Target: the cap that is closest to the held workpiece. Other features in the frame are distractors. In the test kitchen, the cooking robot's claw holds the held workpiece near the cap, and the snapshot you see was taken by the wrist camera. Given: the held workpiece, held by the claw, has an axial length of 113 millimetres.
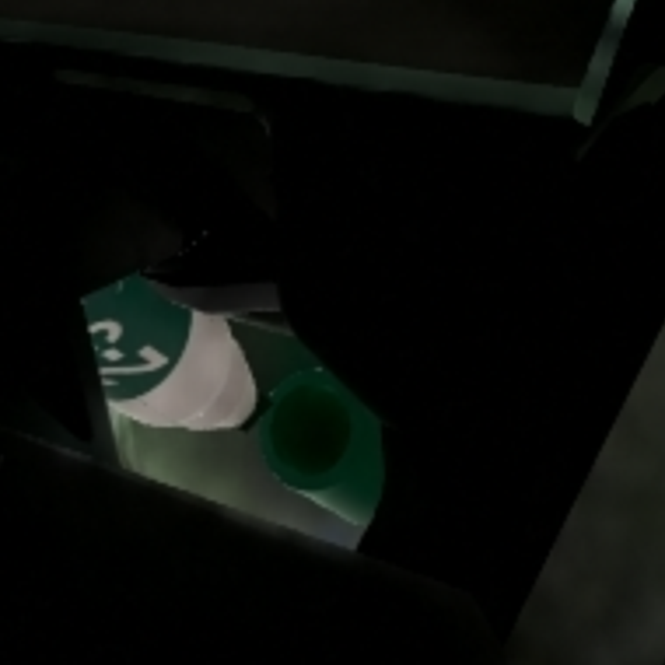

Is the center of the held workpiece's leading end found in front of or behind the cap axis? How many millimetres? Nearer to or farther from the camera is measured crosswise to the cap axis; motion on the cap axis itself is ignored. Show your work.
Leading end at (259, 411), cap at (310, 428)
Gap along the axis ≈ 29.0 mm
Pushed straight in, it lands at (364, 467)
Its miss has a component of 65.3 px toward the viewer
Scale that way ≈ 6.72 px/mm
Offset = 65.3 / 6.72 = 9.7 mm
Final answer: In front, 9.7 mm

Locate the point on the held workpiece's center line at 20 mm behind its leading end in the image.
(178, 355)

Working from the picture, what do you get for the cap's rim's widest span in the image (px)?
93 px

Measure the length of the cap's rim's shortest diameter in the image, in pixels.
80 px
